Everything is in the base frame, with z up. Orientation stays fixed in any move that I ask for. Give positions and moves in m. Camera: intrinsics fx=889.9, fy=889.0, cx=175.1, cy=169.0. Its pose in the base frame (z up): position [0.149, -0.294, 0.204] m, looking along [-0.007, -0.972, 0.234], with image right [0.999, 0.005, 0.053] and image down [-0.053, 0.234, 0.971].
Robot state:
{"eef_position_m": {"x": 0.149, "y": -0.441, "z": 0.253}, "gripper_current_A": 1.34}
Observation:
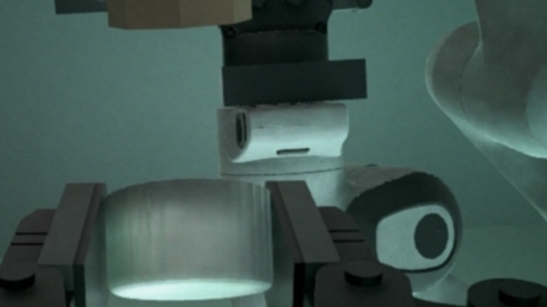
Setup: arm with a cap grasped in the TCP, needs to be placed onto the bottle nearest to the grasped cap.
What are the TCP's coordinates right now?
{"x": 0.149, "y": -0.441, "z": 0.253}
